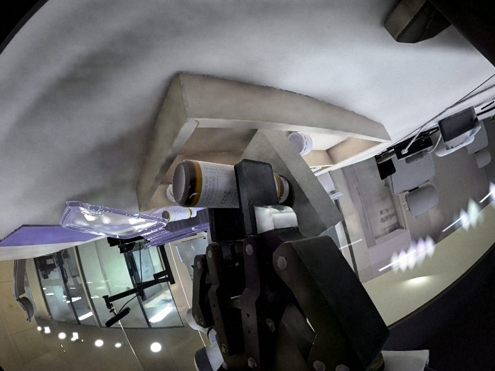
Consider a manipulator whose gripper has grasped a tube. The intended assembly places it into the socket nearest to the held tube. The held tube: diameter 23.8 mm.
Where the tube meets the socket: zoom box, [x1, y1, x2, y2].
[150, 90, 340, 280]
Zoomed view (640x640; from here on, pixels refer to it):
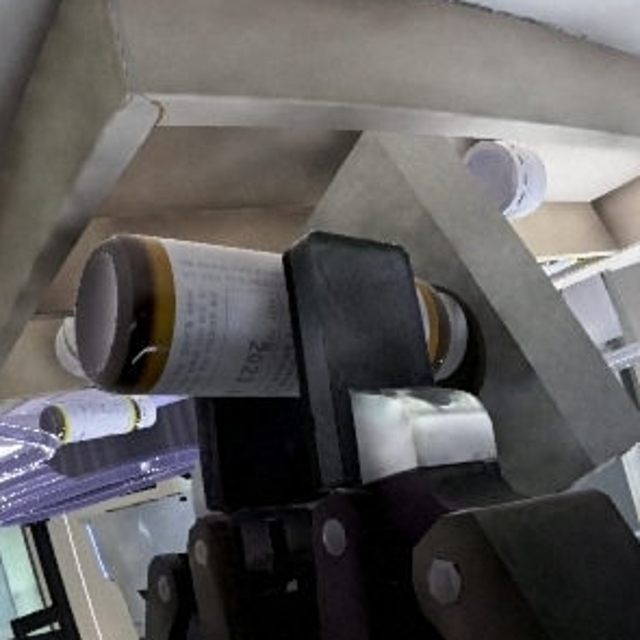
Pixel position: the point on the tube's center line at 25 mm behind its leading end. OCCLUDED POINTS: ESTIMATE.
[339, 329]
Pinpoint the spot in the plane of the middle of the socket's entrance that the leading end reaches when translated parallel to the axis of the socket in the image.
[451, 332]
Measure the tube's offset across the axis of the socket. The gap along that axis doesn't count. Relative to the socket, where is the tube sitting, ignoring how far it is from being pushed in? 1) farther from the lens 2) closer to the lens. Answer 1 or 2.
2
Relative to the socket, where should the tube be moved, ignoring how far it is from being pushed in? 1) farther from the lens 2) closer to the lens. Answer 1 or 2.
1
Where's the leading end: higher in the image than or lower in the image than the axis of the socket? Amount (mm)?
3.2 mm higher
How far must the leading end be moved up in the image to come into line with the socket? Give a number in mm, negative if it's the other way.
-3.2
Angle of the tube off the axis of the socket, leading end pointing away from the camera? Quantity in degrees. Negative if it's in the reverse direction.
2
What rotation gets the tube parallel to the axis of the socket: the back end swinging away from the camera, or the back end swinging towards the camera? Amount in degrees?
2° away
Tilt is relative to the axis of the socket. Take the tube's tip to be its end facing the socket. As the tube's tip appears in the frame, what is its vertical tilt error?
Tip tilted down
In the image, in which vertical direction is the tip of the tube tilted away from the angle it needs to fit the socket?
Down
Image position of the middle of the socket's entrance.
[434, 351]
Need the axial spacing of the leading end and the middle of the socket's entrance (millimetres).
5.4
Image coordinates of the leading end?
[433, 336]
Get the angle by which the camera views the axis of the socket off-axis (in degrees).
44
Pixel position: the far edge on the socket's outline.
[395, 359]
